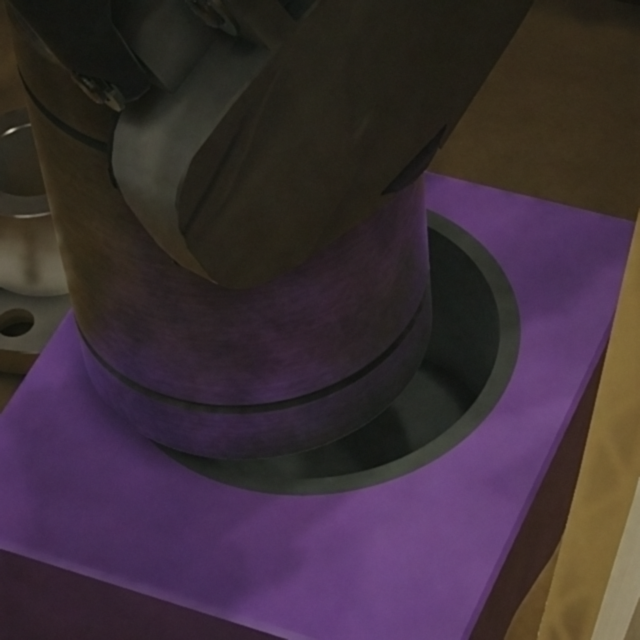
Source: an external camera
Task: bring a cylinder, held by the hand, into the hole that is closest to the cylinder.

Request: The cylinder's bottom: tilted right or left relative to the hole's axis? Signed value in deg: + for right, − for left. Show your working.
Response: Bottom at (257,324)
10 mm back along its center line: (250,278)
If it were straight, that would be at (249,277)
The difference has a component of 0.5 px right
At about 7.0 px/mm, that's 0.5 / 7.0 = 0.1 mm
Its top leans asin(0.1 / 10) = 1° that way, so its bottom points left
Final answer: -1
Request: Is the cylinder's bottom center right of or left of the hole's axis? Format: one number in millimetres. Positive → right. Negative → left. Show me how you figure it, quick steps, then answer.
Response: Bottom at (257,324), hole at (315,334)
Gap along the axis ≈ 2.2 mm
Pushed straight in, it lands at (258,334)
Its miss has a component of 56.7 px left
Scale that way ≈ 6.83 px/mm
Offset = 56.7 / 6.83 = 8.3 mm
Final answer: -8.3
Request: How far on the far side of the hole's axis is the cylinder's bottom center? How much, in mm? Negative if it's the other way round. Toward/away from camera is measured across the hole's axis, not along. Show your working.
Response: Bottom at (257,324), hole at (315,334)
Gap along the axis ≈ 2.2 mm
Pushed straight in, it lands at (258,334)
Its miss has a component of 7.5 px away from the camera
Scale that way ≈ 5.05 px/mm
Offset = 7.5 / 5.05 = 1.5 mm
Final answer: 1.5
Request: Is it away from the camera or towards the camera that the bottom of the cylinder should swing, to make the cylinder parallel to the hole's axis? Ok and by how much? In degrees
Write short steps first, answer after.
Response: Bottom at (257,324)
10 mm back along its center line: (250,278)
If it were straight, that would be at (249,277)
The difference has a component of 0.6 px towards the camera
At about 5.05 px/mm, that's 0.6 / 5.05 = 0.1 mm
Its top leans asin(0.1 / 10) = 1° that way, so its bottom points away from the camera
Final answer: 1 degree towards
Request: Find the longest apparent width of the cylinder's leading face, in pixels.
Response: 351
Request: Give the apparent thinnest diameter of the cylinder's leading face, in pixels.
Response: 260
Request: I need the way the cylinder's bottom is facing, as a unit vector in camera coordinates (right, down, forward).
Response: [0.08, 0.66, 0.74]
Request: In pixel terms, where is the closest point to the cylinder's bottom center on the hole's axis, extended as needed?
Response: (314,324)
